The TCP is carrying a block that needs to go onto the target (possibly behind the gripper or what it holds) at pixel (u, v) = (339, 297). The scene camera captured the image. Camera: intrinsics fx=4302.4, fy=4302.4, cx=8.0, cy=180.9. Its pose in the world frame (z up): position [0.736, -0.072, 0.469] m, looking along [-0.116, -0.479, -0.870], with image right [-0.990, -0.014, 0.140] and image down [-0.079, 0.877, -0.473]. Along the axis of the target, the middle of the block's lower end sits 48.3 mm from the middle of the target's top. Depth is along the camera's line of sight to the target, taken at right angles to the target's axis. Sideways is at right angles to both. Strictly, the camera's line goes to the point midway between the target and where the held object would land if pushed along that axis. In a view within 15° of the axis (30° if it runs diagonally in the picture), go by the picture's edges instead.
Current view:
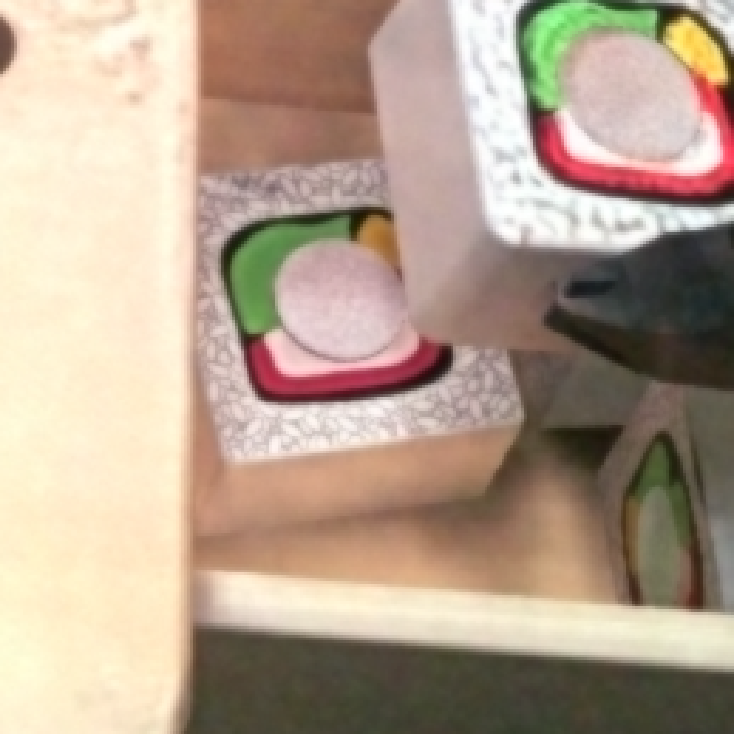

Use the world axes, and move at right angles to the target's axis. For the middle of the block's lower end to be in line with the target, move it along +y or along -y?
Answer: -y
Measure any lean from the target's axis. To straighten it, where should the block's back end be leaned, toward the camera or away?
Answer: It should be leaned toward the camera.
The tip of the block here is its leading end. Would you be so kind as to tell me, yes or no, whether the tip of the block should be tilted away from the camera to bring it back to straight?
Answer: Yes
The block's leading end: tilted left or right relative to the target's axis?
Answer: Left
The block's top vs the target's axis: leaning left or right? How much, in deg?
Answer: Right, 7°
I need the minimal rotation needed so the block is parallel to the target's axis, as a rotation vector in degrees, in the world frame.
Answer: [-3, 9, 0]
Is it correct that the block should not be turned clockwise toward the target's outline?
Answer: Yes
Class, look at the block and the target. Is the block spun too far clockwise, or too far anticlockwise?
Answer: clockwise
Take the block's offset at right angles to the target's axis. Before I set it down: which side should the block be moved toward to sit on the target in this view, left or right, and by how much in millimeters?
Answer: Left, 15.9 millimeters
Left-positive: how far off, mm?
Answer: -15.9 mm
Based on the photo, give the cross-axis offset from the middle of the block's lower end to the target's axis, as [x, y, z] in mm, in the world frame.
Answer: [11.8, -12.4, 0.0]
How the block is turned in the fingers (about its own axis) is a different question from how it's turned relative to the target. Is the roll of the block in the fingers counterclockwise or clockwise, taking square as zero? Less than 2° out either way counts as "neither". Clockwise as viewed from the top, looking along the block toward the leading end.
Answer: Counterclockwise
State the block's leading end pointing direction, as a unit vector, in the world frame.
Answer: [0.15, 0.06, -0.99]
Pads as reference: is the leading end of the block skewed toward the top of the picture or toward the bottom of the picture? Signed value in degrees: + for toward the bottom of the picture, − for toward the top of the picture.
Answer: 4
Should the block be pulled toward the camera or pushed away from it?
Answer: pushed
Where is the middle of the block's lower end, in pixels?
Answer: (547, 203)
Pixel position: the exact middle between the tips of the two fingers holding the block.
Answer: (569, 136)
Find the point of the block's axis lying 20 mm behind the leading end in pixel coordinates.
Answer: (625, 104)
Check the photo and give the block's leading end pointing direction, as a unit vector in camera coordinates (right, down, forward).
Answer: [-0.29, 0.50, 0.81]
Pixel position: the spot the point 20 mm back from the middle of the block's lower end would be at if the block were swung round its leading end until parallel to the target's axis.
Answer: (597, 110)
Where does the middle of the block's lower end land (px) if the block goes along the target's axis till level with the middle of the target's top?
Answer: (442, 401)
